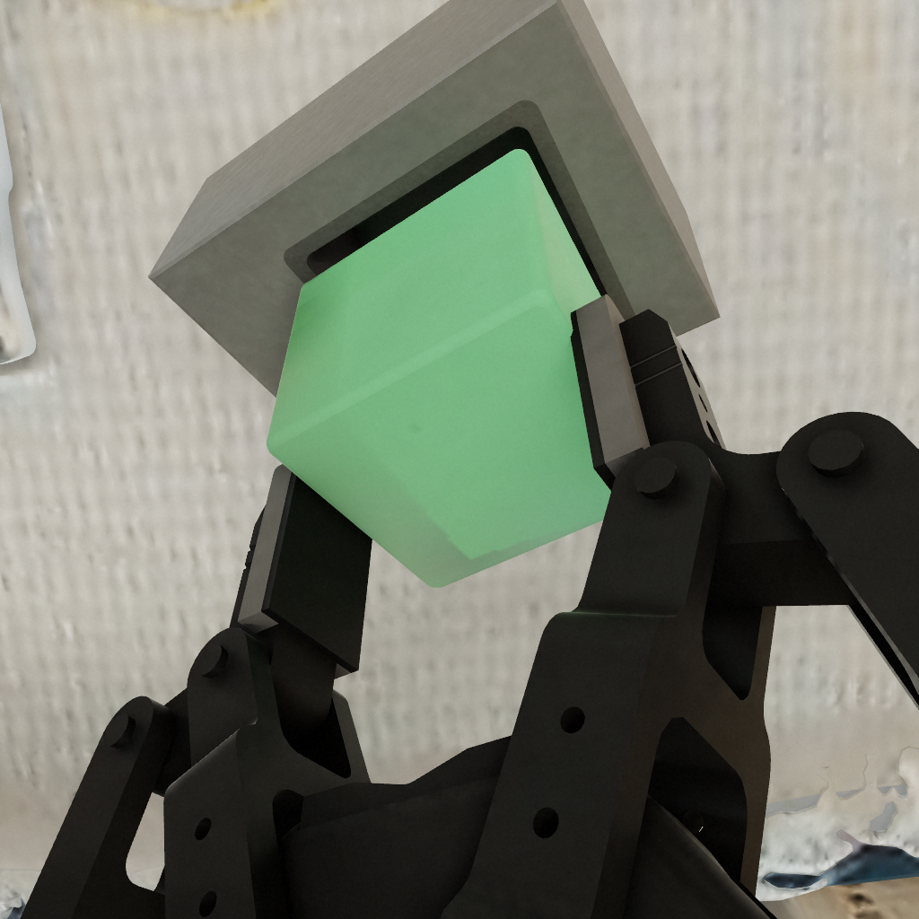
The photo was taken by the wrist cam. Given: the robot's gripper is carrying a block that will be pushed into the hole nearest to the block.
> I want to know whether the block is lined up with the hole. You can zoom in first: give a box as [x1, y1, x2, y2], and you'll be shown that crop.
[210, 90, 730, 610]
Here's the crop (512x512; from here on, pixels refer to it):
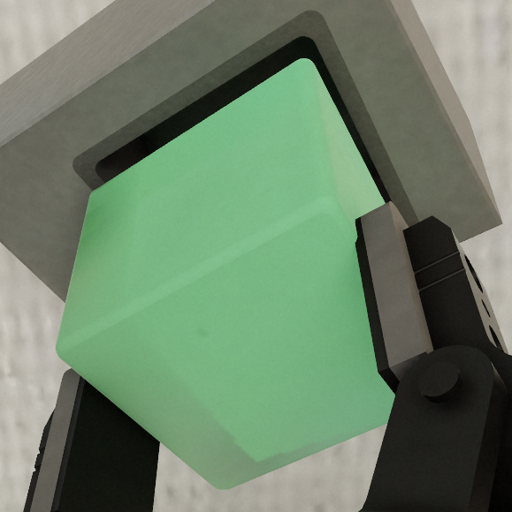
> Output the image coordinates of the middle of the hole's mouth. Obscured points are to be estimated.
(258, 195)
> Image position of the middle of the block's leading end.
(257, 215)
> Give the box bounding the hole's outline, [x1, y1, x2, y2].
[89, 32, 418, 314]
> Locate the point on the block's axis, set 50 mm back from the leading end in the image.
(262, 374)
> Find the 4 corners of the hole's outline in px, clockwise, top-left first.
(89, 167), (305, 32), (418, 222), (221, 314)
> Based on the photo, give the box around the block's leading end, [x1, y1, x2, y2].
[84, 51, 420, 335]
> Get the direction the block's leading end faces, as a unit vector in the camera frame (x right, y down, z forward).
[-0.01, -0.71, 0.70]
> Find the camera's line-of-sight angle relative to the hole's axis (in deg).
33.2°
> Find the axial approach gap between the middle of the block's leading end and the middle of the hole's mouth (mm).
8.6 mm
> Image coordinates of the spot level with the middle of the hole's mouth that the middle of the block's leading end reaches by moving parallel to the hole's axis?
(259, 194)
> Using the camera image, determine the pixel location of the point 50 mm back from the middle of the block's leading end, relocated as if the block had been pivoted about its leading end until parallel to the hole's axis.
(247, 375)
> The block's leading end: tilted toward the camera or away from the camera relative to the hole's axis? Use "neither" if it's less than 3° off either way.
neither
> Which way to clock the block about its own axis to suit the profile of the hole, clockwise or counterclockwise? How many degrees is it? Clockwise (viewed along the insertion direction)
clockwise, 0.4°
